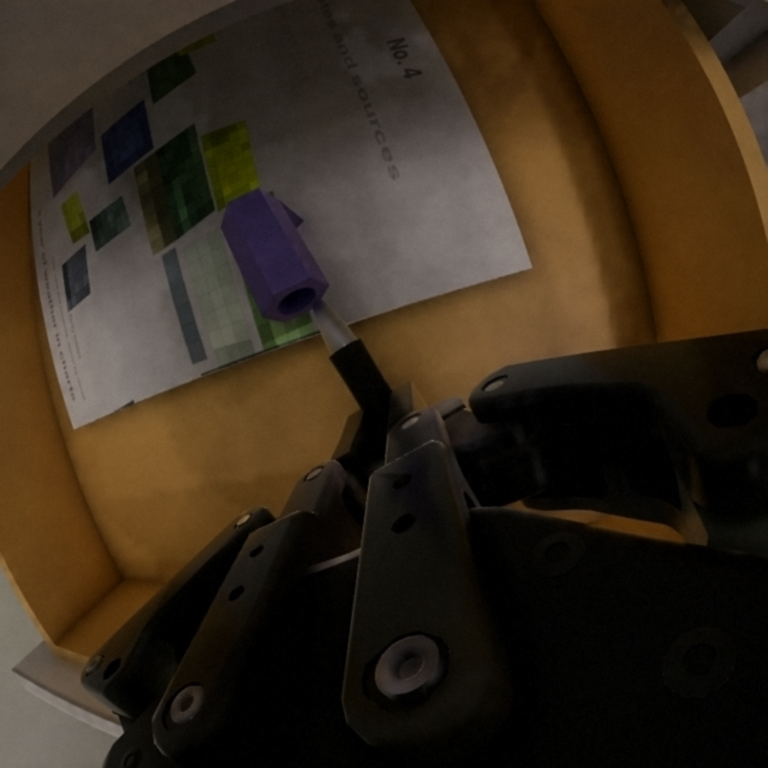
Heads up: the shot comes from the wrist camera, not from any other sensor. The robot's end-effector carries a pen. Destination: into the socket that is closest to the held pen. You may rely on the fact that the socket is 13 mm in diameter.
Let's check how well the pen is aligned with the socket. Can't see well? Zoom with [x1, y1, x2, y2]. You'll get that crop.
[240, 240, 430, 430]
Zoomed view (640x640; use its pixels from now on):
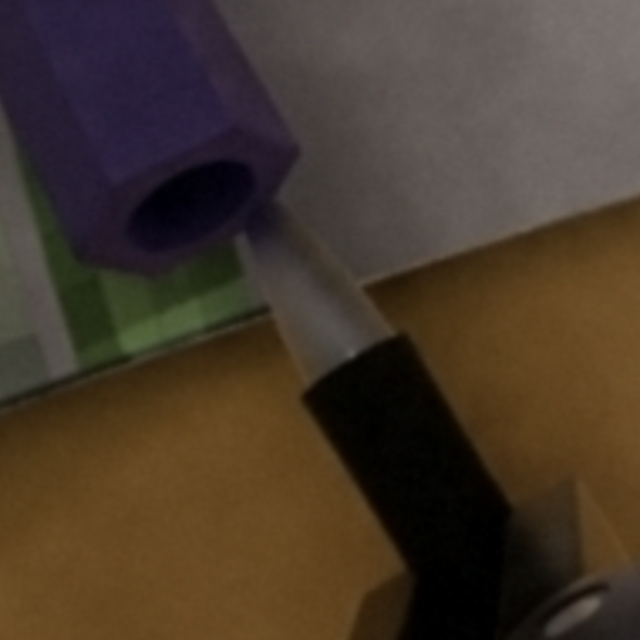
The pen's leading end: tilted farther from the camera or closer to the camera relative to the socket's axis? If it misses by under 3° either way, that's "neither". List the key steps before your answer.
If it were straight, the pen would be seen about 64° from end-on
It's seen about 77° from end-on
Its rear end leans 77 - 64 = 13° farther from the camera, so its leading end points closer to the camera
Answer: Closer
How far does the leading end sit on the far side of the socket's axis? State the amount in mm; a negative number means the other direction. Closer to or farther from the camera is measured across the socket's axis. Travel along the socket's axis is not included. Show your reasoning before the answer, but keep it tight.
Leading end at (259, 209), socket at (190, 207)
Gap along the axis ≈ 1.3 mm
Pushed straight in, it lands at (253, 198)
Its miss has a component of 22.5 px farther from the camera
Scale that way ≈ 5.01 px/mm
Offset = 22.5 / 5.01 = 4.5 mm
Answer: 4.5
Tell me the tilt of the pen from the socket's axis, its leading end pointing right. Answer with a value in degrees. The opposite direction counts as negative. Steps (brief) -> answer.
Leading end at (259, 209)
30 mm back along its center line: (427, 485)
If it were straight, that would be at (416, 483)
The difference has a component of 10.7 px right
At about 11.29 px/mm, that's 10.7 / 11.29 = 0.9 mm
Its rear end leans asin(0.9 / 30) = 2° that way, so its leading end points left
Answer: -2
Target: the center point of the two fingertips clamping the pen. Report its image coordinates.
(527, 625)
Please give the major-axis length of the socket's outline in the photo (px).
145 px
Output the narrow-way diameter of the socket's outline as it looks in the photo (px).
67 px
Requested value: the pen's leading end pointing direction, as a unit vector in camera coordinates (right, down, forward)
[-0.52, -0.85, -0.05]
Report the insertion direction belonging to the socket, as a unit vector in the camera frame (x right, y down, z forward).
[-0.50, -0.84, 0.19]
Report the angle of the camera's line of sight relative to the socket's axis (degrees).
62°
